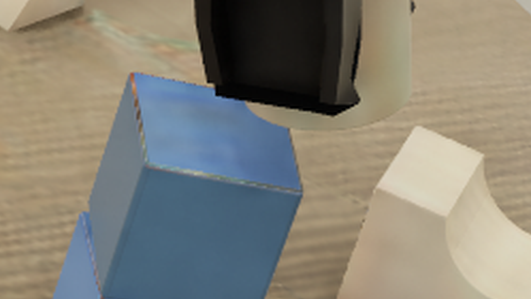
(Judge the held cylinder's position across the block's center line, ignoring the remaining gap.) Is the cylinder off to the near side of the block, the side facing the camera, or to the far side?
near
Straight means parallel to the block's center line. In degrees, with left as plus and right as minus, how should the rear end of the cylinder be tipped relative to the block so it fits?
-20°
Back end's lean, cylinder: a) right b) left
b
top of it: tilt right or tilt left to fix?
right
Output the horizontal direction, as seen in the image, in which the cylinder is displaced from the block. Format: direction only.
right
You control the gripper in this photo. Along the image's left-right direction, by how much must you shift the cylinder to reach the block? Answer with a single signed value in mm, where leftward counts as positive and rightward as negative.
+16.2 mm
